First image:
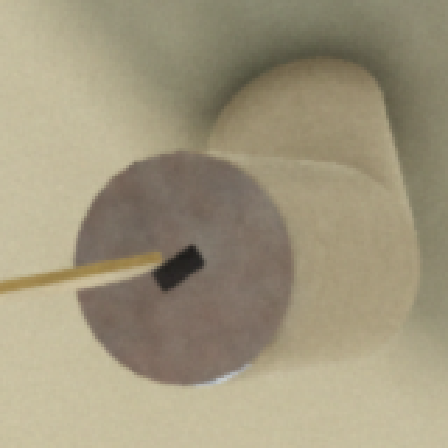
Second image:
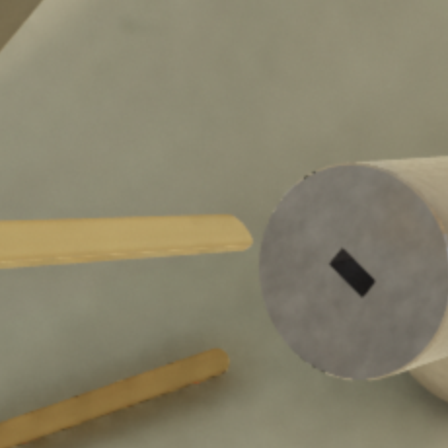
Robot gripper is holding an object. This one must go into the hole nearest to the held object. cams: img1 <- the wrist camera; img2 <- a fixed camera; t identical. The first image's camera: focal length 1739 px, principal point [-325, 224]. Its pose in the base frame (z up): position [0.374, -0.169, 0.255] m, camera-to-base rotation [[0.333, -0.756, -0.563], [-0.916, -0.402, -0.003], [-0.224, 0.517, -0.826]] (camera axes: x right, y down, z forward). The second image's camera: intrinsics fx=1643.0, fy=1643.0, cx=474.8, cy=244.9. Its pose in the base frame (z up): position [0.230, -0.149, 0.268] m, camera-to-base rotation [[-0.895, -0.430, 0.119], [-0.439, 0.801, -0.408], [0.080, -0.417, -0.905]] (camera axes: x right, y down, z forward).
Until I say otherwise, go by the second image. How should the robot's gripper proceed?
Tilt the object's rear end 4° away from the viewer, pivoting on its leading end. Roll it 8° anticlockwise, as seen from its rear end. Shift the object 7.3 mm toward the bottom of the picture and 1.4 mm toward the viewer. Then guide it straight in.
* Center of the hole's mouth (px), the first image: [178, 268]
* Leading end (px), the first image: [150, 264]
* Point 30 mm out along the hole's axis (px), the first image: [59, 272]
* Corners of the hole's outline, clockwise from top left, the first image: [151, 273], [193, 243], [206, 264], [164, 293]
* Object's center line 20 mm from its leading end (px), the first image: [66, 280]
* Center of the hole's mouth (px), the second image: [352, 272]
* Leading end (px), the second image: [243, 231]
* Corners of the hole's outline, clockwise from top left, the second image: [342, 247], [376, 281], [362, 298], [328, 263]
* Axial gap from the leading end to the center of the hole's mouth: 23.1 mm
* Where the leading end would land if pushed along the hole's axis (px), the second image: [334, 220]
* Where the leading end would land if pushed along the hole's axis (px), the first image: [236, 262]

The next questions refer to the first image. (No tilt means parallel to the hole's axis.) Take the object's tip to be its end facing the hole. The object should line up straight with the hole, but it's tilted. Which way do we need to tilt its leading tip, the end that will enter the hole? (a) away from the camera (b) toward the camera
b

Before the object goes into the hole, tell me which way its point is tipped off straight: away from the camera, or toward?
Away
